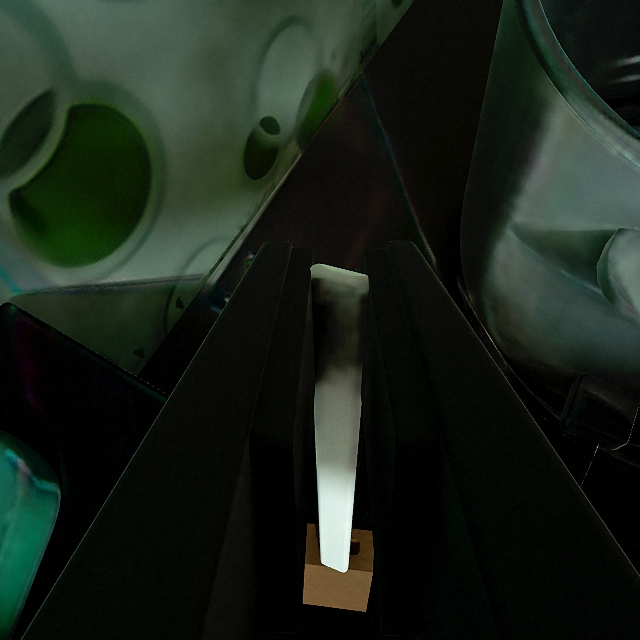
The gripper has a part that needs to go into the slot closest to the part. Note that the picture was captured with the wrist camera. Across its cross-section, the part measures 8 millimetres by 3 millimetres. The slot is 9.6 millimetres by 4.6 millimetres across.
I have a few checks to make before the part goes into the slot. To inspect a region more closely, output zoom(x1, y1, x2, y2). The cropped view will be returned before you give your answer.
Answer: zoom(260, 480, 400, 620)
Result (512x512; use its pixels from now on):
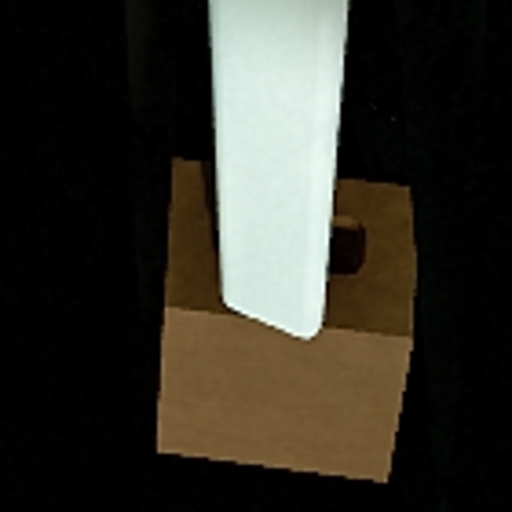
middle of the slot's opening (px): (307, 240)
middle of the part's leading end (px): (272, 303)
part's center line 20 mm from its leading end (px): (274, 208)
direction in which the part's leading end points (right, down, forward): [0.02, 0.68, 0.73]
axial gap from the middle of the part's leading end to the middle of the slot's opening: 2.4 mm
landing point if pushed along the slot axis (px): (271, 316)
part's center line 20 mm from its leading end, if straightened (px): (278, 182)
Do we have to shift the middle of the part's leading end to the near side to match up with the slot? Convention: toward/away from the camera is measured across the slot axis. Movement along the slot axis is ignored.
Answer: no
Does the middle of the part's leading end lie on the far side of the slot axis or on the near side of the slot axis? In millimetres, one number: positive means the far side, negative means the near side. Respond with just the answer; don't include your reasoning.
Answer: -6.1
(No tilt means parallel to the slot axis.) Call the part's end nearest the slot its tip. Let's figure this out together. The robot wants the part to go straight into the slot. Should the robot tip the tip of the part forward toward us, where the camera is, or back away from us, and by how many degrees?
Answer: Forward toward us, 5 degrees.
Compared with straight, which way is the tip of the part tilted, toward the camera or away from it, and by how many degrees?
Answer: Away from the camera, 5°
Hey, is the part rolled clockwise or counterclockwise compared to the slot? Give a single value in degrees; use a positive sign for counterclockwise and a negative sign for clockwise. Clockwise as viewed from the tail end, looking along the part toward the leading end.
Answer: -15
